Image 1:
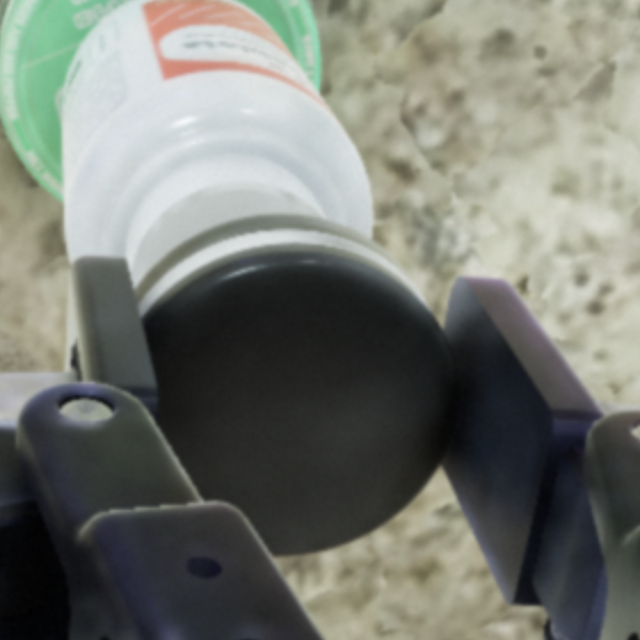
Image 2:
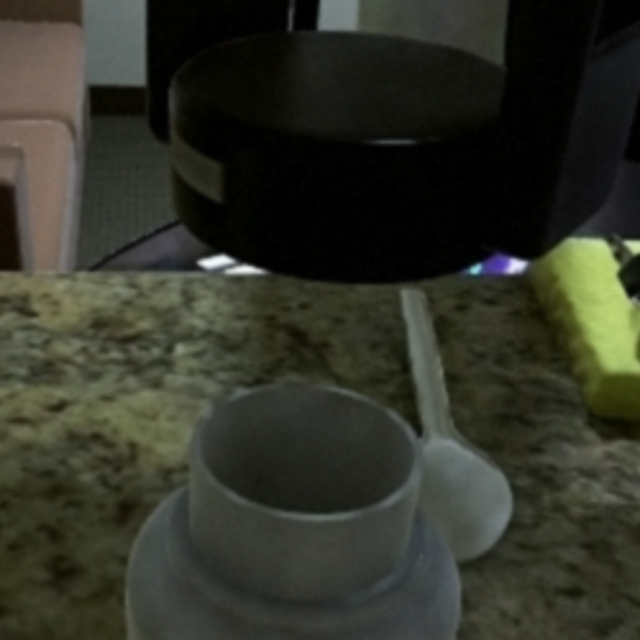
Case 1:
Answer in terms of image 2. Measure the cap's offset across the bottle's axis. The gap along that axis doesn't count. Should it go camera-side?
Yes.
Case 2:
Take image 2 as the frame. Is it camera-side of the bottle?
No.
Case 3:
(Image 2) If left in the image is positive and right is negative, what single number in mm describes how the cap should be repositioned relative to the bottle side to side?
+1 mm
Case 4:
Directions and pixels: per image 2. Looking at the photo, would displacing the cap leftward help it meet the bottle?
Yes
